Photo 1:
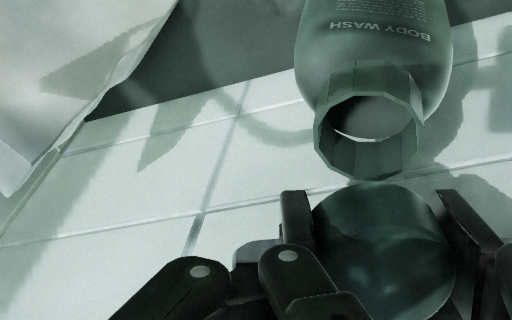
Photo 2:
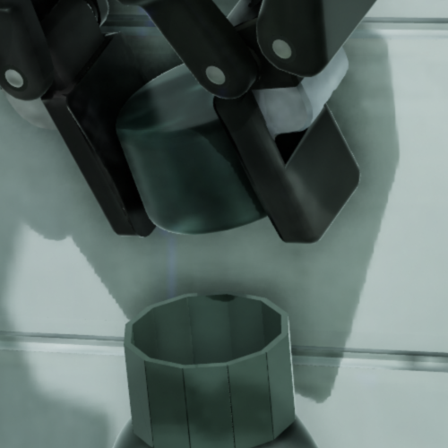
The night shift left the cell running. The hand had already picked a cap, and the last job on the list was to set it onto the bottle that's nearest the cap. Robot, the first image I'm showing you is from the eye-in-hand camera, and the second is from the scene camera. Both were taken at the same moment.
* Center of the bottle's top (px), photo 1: (367, 138)
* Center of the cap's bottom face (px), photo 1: (368, 232)
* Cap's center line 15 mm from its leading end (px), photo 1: (378, 265)
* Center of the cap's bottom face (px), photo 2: (238, 191)
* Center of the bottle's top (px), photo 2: (205, 328)
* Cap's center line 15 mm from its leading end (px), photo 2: (213, 126)
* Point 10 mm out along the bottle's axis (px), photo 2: (201, 283)
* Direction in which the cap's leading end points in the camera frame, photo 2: [0.36, 0.84, 0.41]
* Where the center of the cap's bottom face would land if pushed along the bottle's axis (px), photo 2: (248, 289)
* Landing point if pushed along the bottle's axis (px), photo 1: (369, 185)
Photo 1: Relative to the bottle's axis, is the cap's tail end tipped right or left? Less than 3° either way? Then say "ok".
Right
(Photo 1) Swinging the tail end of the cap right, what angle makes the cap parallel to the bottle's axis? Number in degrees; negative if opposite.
-11
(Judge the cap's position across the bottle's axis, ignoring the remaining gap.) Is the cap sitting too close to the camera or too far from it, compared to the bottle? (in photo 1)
Too far
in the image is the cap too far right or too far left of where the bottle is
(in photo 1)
too far right
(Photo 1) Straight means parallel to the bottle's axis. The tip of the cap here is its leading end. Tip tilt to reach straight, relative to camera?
9° toward the camera.
